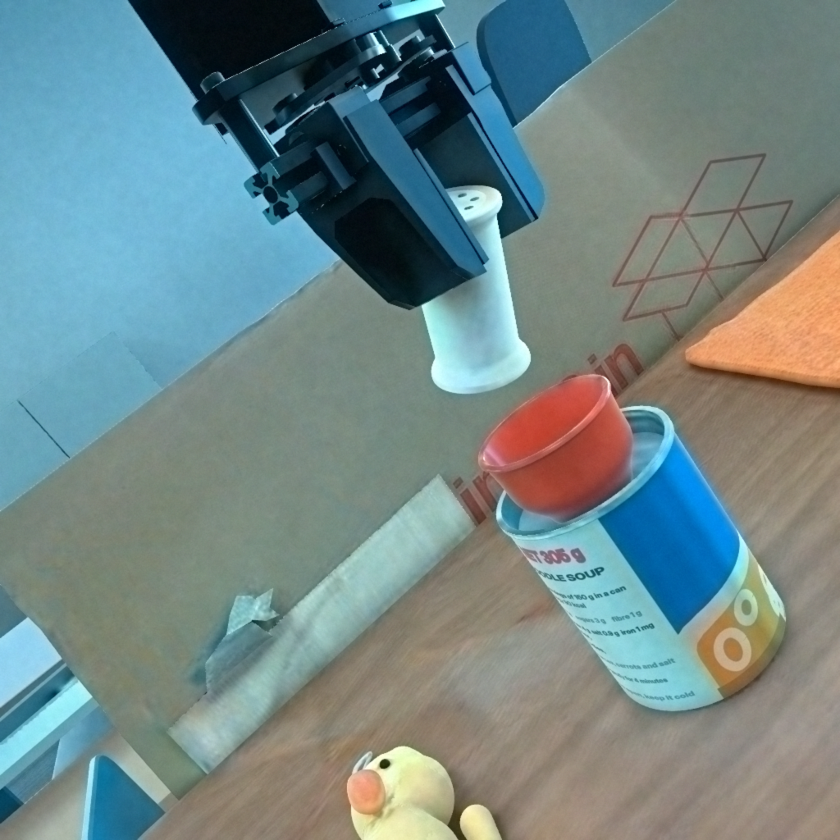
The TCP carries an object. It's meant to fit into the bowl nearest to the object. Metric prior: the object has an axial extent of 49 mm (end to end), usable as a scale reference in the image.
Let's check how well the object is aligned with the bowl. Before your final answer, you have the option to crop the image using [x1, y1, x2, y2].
[360, 230, 670, 540]
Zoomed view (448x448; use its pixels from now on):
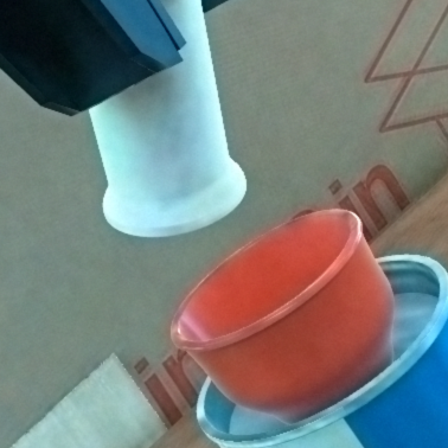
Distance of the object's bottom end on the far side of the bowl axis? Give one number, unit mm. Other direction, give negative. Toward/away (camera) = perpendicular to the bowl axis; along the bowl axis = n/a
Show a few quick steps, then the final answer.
Leading end at x=174, y=197, bowl at x=260, y=274
Gap along the axis ≈ 26.1 mm
Pushed straight in, it lands at x=244, y=297
Its miss has a component of 9.4 px nearer to the camera
Scale that way ≈ 1.62 px/mm
Offset = 9.4 / 1.62 = 5.8 mm
So: -5.8
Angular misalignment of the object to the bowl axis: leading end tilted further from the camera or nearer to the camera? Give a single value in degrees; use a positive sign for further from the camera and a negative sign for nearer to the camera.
18
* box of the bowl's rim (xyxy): [177, 213, 348, 338]
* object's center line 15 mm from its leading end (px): x=160, y=132
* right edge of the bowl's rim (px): x=345, y=217
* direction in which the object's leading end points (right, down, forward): [0.23, 0.81, 0.54]
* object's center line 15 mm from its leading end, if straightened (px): x=132, y=137
